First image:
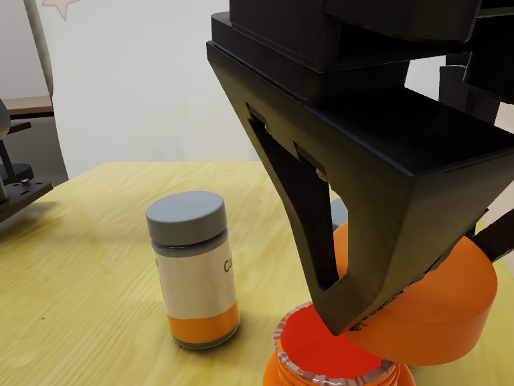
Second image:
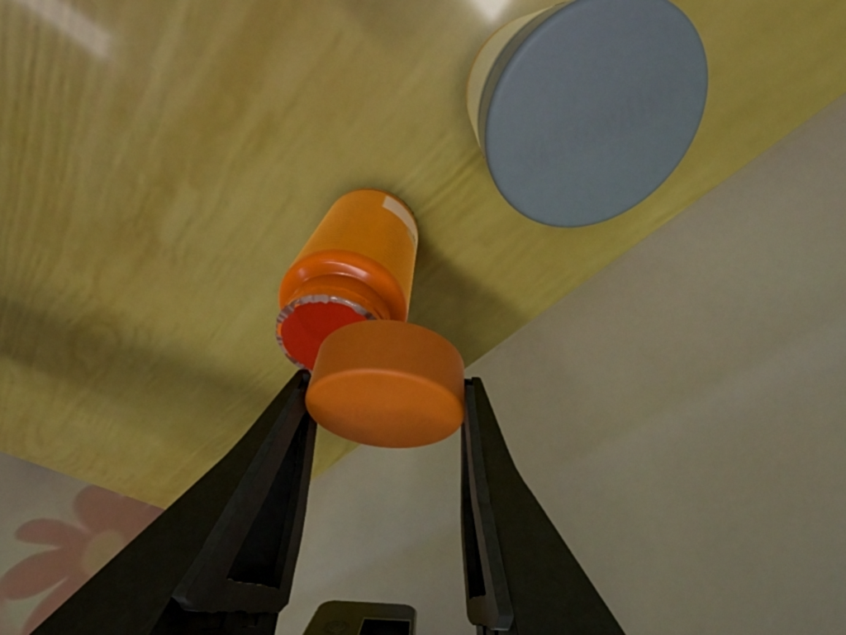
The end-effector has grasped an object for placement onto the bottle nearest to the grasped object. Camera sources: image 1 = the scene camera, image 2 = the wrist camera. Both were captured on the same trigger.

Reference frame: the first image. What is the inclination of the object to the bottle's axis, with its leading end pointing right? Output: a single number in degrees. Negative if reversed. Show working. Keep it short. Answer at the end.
Leading end at (397, 299)
10 mm back along its center line: (402, 276)
If it were straight, that would be at (398, 273)
The difference has a component of 3.6 px right
At about 3.31 px/mm, that's 3.6 / 3.31 = 1.1 mm
Its rear end leans asin(1.1 / 10) = 6° that way, so its leading end points left
=> -6
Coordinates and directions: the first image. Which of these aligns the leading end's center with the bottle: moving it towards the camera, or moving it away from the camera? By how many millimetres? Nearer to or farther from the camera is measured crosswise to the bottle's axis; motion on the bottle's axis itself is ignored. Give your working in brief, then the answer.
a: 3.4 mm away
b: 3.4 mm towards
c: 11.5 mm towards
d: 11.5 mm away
The first image: leading end at (397, 299), bottle at (335, 335)
The second image: leading end at (391, 367), bottle at (330, 342)
Let g be the gap along the axis, d the offset away from the first image's camera, and s the offset to the right in the first image
s ≈ 19.8 mm
In the first image it looks 12.0 mm out along the axis: 0.75 g + 0.66 d - 0.06 s = 12.0
In the second image it looks 1.4 mm out along the axis: 0.69 g - 0.69 d + 0.21 s = 1.4
Solving: g = 7.5 mm, d = 11.5 mm
=> c
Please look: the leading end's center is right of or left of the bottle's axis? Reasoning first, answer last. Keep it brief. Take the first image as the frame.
Leading end at (397, 299), bottle at (335, 335)
Gap along the axis ≈ 7.6 mm
Pushed straight on, it lands at (396, 317)
Its miss has a component of 61.9 px right
Scale that way ≈ 3.13 px/mm
Offset = 61.9 / 3.13 = 19.8 mm
=> Right
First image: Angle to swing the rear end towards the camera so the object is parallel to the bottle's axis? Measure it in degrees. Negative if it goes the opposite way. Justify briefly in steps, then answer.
If it were straight, the object would be seen about 54° from end-on
It's seen about 46° from end-on
Its rear end leans 54 - 46 = 8° towards the camera, so its leading end points away from the camera
=> -8
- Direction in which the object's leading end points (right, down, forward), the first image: [0.02, 0.86, 0.52]
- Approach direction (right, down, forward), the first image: [0.09, 0.93, 0.36]
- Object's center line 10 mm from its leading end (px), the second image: (387, 392)
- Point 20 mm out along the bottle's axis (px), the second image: (315, 383)
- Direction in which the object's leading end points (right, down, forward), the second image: [0.06, -0.73, 0.68]
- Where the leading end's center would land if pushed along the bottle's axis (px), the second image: (393, 352)
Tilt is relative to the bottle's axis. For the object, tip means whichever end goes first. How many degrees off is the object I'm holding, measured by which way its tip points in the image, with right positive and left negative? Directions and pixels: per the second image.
-2°
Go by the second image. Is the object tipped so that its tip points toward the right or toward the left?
Its tip points toward the left.
